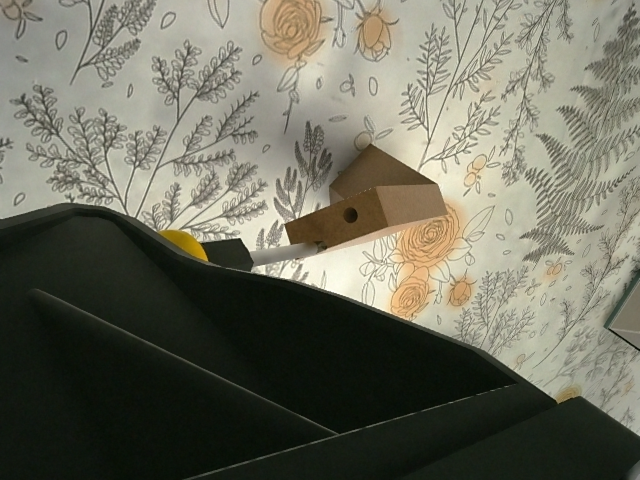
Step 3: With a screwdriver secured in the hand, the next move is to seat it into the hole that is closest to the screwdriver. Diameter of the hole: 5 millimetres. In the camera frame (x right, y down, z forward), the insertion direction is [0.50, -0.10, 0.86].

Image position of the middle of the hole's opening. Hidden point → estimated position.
(350, 215)

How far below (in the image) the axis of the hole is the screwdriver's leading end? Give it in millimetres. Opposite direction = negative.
7.9

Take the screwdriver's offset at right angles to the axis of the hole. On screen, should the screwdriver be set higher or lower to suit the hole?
higher

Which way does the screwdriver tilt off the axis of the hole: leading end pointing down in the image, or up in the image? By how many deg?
Down, 1°

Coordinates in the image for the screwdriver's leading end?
(326, 245)

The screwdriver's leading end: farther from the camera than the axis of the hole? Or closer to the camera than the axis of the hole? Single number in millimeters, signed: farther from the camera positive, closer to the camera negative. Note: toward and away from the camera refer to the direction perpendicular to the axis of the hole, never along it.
8.7

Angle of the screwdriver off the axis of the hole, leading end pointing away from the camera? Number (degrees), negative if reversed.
1

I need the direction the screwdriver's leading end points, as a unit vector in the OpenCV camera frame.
[0.49, -0.08, 0.87]

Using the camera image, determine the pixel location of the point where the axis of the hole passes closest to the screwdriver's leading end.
(345, 216)

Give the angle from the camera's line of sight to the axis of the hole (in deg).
27°
